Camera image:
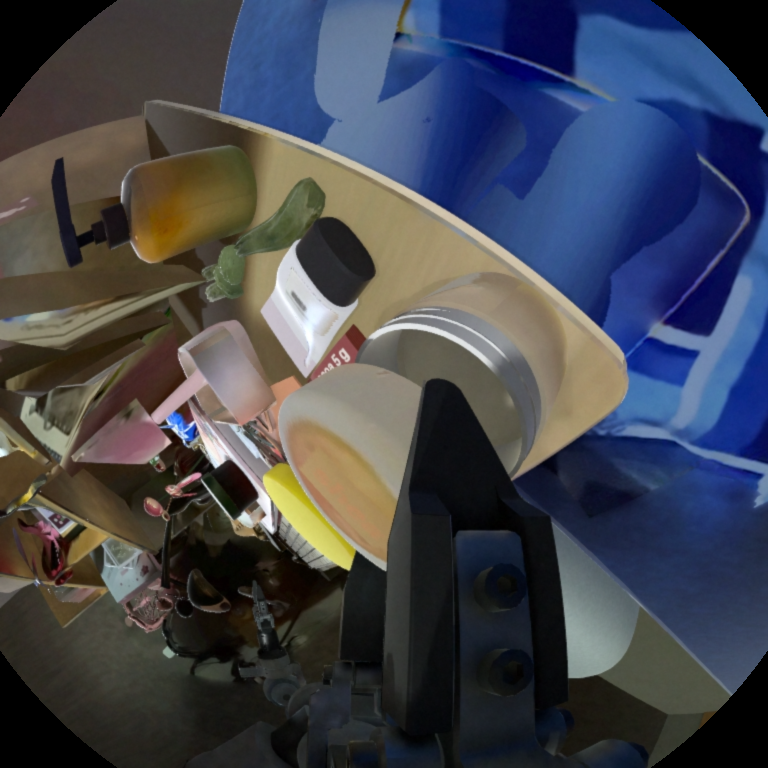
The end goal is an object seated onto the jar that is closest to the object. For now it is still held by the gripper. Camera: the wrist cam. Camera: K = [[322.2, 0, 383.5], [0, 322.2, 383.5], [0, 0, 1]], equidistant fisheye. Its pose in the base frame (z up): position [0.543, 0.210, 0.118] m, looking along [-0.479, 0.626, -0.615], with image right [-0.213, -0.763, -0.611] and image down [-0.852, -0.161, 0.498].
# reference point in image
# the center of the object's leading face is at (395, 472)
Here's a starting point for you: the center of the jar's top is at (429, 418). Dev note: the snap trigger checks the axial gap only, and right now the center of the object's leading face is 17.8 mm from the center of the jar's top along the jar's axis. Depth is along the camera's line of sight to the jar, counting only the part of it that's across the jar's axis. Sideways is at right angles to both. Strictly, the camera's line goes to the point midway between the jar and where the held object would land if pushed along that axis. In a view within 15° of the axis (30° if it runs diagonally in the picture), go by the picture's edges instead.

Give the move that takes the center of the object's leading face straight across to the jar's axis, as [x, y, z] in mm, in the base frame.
[7.3, -1.5, 0.0]

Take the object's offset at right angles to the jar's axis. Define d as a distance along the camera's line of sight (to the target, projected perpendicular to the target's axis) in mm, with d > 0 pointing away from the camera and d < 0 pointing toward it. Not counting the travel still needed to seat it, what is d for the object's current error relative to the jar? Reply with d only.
7

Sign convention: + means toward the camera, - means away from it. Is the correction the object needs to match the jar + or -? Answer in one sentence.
The correction is +.

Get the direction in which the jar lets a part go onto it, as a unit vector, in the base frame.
[0.00, 0.00, -1.00]

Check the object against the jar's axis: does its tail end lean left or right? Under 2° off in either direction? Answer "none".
Left

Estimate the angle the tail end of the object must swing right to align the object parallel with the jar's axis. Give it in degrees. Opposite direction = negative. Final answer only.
3.1

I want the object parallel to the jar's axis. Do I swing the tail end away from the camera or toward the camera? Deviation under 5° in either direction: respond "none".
none

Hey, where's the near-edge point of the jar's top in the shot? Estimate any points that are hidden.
(483, 354)

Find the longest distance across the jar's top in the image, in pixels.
201 px

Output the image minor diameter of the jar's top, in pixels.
135 px

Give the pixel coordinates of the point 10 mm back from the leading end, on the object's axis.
(372, 494)

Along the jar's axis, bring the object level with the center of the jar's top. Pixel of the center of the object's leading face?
(428, 435)

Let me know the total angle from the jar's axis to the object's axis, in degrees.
3.1°
